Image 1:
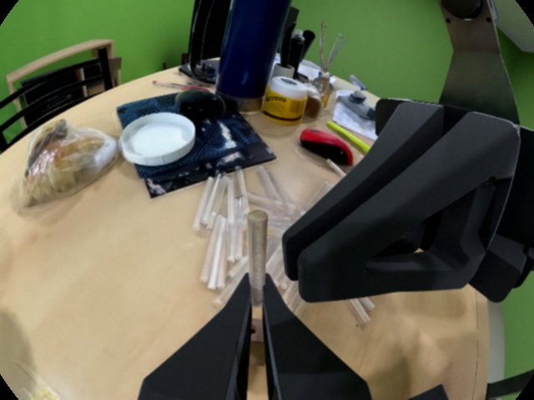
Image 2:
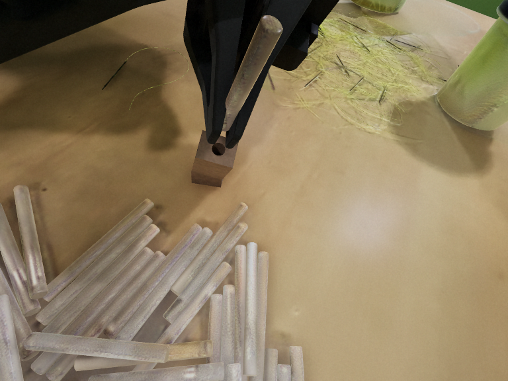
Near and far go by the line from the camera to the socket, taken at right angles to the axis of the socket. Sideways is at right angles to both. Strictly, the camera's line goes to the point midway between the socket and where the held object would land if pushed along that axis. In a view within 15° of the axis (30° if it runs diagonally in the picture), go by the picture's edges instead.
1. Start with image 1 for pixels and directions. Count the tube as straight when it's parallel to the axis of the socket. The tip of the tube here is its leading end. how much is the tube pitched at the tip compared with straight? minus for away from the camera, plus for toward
-10°

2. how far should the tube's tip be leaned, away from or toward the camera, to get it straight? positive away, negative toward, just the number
-10°

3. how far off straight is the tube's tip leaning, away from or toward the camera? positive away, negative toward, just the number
+10°

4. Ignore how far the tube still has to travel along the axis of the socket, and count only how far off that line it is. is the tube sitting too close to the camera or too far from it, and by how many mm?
too close to the camera, 2 mm

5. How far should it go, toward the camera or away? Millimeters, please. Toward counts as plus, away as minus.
-2 mm

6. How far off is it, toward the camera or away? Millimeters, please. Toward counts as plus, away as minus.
+2 mm

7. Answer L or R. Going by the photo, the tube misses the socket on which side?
R

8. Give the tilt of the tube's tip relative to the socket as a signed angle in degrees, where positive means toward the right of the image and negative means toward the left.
+3°

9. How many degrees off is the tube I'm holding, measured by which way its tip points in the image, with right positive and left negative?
3°

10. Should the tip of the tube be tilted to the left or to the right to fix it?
The tip should be tilted to the left.
